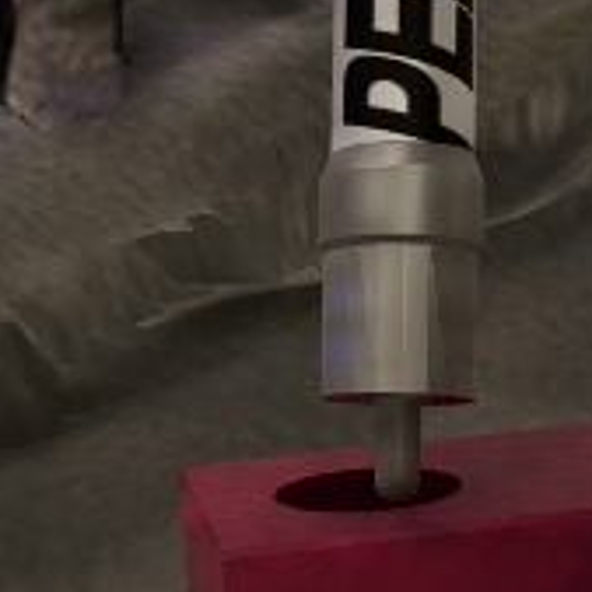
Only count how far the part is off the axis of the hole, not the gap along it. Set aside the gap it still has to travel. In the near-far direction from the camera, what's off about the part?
It's too near the camera.
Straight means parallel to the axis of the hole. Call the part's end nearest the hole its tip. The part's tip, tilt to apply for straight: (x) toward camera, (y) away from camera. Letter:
y
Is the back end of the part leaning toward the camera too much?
No
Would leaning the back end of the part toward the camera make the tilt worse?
No
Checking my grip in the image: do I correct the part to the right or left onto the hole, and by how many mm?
Left, 2.1 mm
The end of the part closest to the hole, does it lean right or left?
It leans left.
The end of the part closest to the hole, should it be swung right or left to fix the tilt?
It should be swung right.
